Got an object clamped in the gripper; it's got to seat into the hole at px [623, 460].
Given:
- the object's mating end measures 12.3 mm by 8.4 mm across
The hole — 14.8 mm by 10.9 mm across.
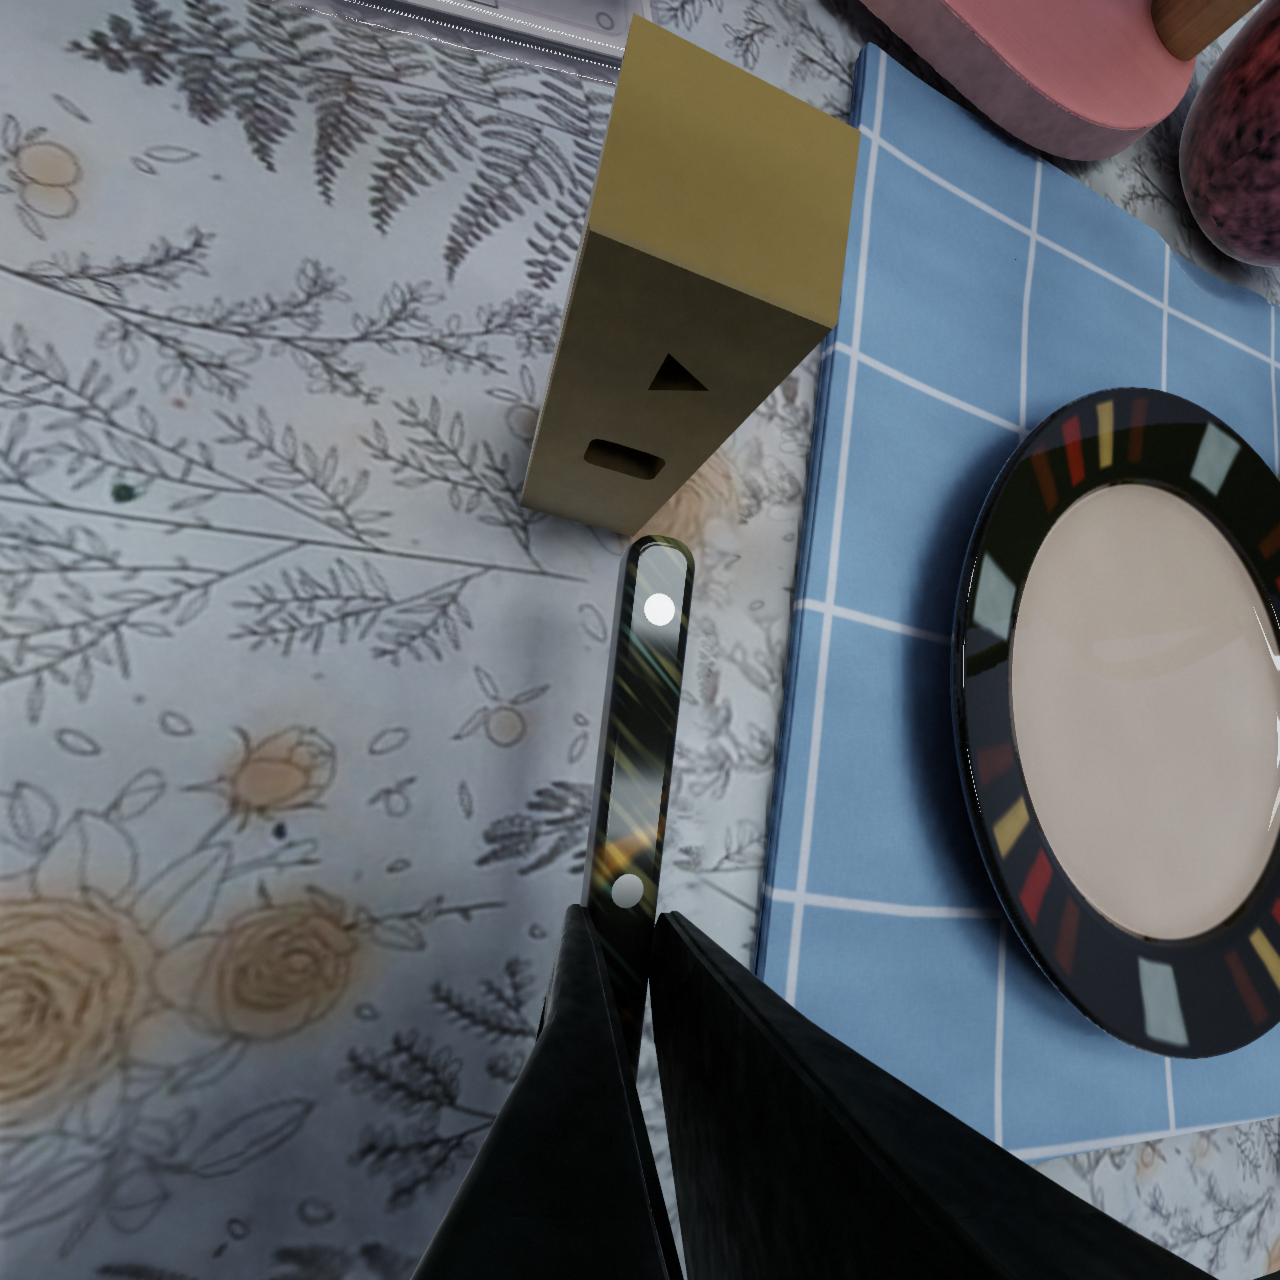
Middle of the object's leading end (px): x=659, y=539
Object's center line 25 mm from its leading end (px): x=643, y=680
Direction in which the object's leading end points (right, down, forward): [0.11, -0.99, 0.09]
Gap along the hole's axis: 17 mm
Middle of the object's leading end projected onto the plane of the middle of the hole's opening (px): x=674, y=452
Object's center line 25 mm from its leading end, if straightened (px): x=636, y=678

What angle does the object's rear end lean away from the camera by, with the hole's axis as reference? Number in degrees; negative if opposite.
4

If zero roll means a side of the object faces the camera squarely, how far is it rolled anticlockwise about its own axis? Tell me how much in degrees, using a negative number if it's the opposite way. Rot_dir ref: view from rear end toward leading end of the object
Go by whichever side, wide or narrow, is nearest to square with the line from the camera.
-18

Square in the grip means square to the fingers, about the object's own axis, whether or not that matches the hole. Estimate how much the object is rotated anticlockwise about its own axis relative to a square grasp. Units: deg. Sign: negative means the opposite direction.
-6

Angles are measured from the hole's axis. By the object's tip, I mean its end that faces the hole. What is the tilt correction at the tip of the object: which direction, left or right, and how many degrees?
Right, 3°

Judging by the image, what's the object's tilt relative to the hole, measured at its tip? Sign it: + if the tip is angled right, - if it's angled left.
-3°

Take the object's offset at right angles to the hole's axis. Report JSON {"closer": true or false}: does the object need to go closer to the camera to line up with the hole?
{"closer": false}

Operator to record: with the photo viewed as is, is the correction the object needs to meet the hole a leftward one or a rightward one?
Leftward

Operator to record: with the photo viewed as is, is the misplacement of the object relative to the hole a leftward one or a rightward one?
Rightward
